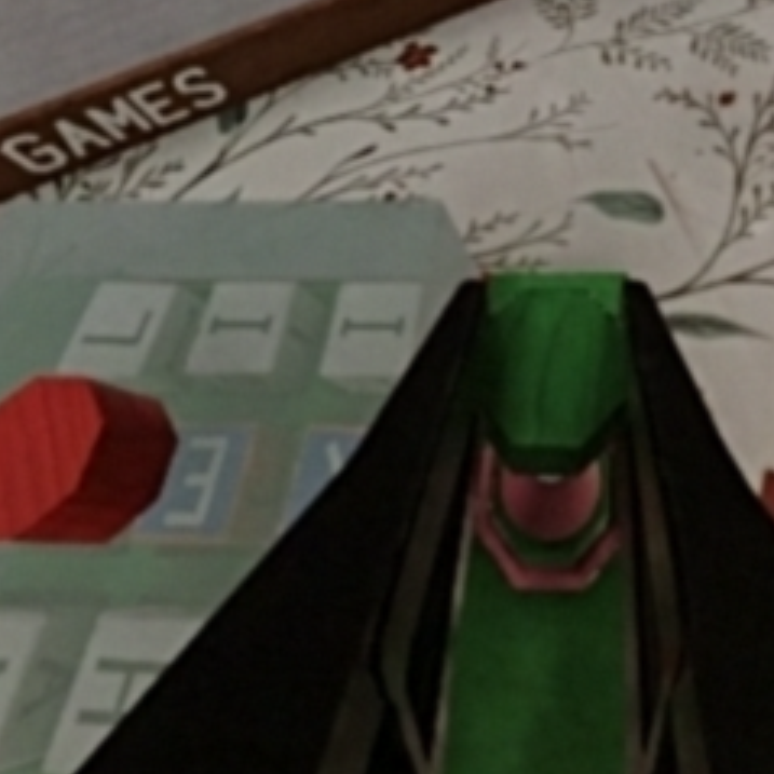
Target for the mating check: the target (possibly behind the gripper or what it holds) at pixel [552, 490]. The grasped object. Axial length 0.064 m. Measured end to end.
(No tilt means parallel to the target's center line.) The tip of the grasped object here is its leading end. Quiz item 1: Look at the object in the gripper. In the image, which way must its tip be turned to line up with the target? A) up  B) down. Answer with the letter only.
A
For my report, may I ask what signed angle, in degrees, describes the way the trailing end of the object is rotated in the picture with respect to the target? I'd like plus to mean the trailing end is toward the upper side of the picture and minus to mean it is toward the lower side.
+11°
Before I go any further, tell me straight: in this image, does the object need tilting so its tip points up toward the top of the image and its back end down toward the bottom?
Yes
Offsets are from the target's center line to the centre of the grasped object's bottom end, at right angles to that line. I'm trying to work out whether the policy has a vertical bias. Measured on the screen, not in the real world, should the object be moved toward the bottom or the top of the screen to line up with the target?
Top
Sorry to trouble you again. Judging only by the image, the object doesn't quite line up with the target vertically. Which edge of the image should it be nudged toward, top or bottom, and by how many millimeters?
Top, 1.9 mm
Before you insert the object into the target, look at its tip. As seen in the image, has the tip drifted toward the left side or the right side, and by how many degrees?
The left side, 5 degrees
